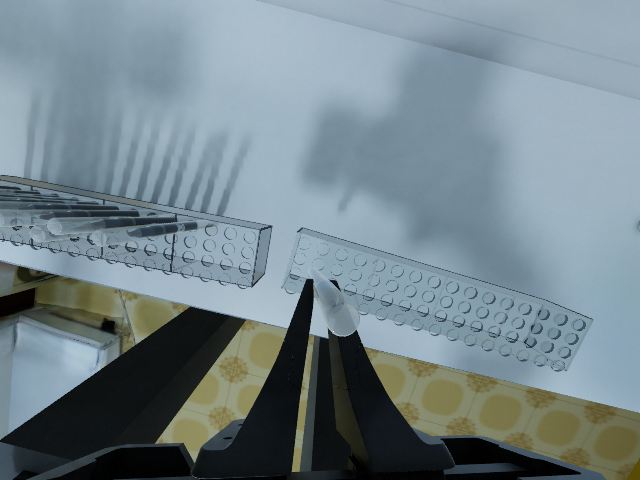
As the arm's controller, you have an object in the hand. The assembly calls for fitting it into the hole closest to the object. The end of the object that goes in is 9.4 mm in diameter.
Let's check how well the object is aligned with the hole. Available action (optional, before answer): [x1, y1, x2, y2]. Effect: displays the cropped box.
[260, 220, 360, 320]
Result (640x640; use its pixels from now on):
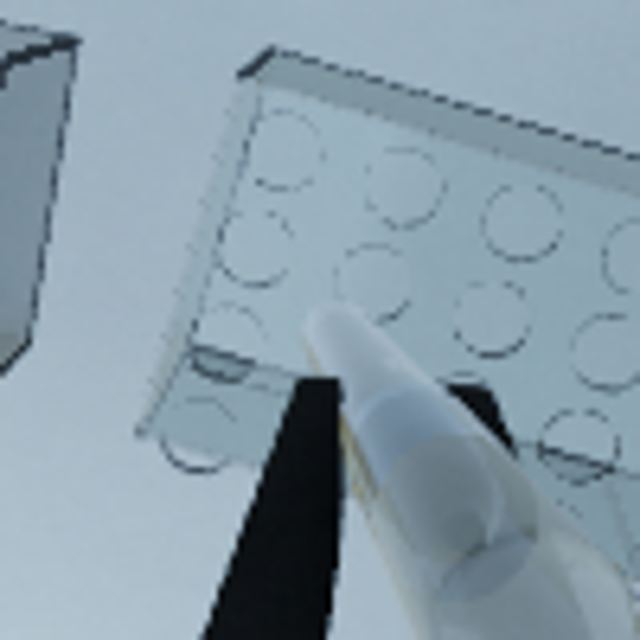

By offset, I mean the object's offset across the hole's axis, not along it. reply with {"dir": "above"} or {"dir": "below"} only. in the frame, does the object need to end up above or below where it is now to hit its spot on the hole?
{"dir": "above"}

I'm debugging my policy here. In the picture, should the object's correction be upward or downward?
Upward

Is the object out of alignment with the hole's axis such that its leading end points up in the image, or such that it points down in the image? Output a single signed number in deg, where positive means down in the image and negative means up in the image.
10

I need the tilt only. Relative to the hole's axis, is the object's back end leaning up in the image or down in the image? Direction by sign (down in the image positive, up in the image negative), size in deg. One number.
-10

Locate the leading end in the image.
(336, 334)

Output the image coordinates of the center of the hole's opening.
(373, 284)

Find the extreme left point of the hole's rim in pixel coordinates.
(334, 284)

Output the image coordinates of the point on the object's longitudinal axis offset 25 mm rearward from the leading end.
(350, 355)

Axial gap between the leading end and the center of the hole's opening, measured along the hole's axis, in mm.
Unclear when looking along the axis: roughly 16 to 38 mm. A side view would help.

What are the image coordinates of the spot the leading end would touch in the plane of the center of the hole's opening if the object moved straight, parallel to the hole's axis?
(345, 298)

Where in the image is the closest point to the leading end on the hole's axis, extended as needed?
(367, 318)

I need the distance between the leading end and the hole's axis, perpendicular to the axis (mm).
4.8
